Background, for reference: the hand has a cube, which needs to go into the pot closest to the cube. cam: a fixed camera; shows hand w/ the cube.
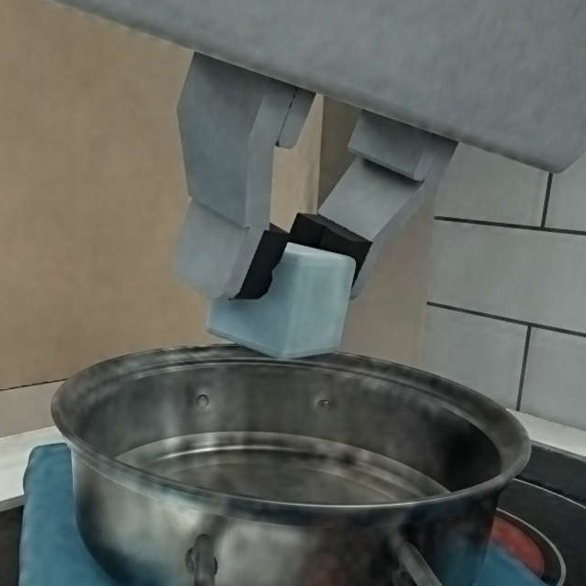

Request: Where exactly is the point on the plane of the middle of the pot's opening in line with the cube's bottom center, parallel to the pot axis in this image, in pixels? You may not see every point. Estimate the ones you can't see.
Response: (269, 378)
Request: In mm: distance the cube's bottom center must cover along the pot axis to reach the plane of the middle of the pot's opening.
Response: 8.9 mm
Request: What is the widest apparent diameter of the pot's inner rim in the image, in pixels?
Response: 462 px
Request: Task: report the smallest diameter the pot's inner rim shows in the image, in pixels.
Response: 152 px
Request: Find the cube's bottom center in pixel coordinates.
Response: (271, 343)
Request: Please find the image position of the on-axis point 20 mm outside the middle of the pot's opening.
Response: (288, 314)
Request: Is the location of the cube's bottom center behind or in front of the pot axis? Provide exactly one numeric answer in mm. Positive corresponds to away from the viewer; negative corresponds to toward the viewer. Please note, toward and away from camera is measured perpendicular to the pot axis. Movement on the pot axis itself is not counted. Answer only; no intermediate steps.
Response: +18.0
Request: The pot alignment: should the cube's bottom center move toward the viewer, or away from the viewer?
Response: toward
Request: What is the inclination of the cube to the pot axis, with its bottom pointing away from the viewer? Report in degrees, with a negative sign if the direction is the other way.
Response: -1.2
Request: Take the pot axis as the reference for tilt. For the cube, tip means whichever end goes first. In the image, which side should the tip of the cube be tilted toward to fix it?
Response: Right
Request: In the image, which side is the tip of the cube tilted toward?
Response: Left
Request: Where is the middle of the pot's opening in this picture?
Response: (282, 403)
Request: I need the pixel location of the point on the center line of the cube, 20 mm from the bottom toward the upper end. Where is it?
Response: (286, 261)
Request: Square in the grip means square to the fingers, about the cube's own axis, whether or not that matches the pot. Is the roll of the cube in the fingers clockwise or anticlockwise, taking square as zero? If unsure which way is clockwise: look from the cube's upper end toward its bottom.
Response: anticlockwise
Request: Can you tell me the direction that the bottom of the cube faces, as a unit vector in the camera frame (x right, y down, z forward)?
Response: [-0.16, 0.96, 0.22]
